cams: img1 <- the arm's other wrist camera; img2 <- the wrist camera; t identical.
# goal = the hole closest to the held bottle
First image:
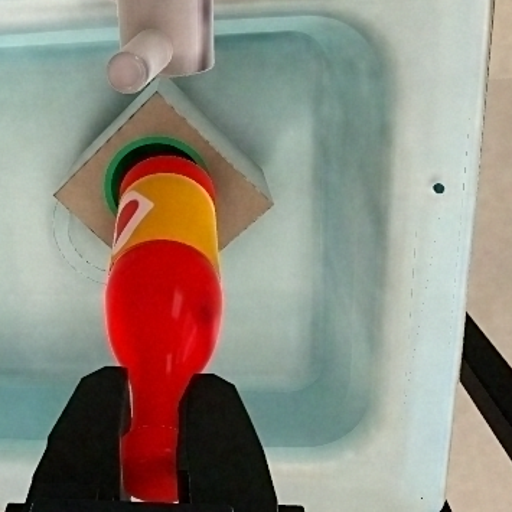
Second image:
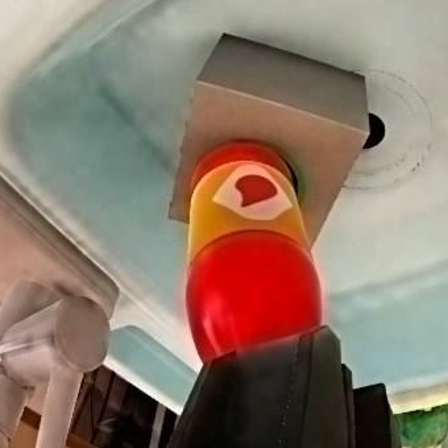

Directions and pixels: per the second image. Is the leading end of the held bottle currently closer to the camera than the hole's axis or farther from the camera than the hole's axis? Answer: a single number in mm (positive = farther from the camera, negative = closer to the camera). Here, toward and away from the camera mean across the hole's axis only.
-2.9

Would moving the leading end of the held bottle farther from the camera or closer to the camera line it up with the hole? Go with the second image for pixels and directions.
farther

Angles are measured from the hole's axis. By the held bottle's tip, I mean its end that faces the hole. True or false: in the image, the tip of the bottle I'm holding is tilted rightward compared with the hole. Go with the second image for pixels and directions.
False

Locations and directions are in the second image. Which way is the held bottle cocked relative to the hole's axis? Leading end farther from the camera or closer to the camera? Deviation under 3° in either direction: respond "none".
farther
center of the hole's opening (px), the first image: [157, 188]
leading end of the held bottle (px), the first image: [166, 193]
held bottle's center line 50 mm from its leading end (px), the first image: [163, 290]
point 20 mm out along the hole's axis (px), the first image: [154, 207]
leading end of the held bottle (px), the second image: [241, 186]
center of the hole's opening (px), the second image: [248, 186]
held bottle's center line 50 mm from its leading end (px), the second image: [252, 286]
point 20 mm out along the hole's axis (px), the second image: [239, 225]
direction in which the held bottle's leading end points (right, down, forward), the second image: [-0.16, -0.69, 0.70]
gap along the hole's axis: 4.8 mm
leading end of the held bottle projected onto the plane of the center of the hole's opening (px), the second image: [243, 178]
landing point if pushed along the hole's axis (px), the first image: [167, 189]
